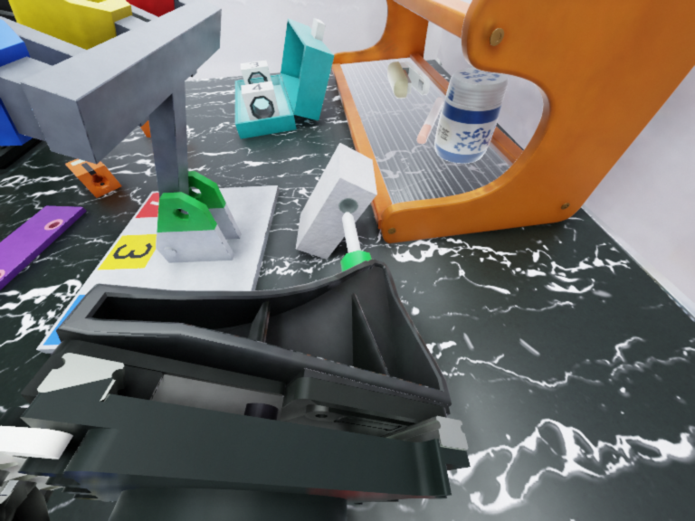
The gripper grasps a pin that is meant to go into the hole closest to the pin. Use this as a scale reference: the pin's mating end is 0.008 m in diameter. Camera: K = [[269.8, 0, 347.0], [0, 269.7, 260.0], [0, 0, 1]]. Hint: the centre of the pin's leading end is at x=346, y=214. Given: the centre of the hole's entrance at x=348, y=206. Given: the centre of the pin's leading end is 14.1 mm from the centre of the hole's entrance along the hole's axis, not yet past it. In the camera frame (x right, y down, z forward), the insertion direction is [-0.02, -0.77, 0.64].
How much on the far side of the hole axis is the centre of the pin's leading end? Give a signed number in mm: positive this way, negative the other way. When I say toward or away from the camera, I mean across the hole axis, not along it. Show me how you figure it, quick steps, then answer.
Leading end at x=346, y=214, hole at x=348, y=206
Gap along the axis ≈ 14.1 mm
Pushed straight in, it lands at x=346, y=201
Its miss has a component of 4.4 px closer to the camera
Scale that way ≈ 1.08 px/mm
Offset = 4.4 / 1.08 = 4.1 mm
Final answer: -4.1

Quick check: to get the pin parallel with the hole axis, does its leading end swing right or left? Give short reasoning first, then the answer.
Leading end at x=346, y=214
30 mm back along its center line: x=353, y=245
If it were straight, that would be at x=347, y=245
The difference has a component of 5.6 px right
At about 1.58 px/mm, that's 5.6 / 1.58 = 3.5 mm
Its back end leans asin(3.5 / 30) = 7° that way, so its leading end points left
Final answer: right

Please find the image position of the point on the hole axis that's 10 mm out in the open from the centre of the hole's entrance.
x=348, y=214

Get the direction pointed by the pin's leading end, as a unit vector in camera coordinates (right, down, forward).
[-0.13, -0.76, 0.63]

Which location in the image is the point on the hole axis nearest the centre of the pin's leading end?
x=348, y=218

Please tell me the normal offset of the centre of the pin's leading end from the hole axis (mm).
4.3 mm

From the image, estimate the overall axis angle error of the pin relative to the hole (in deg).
7°
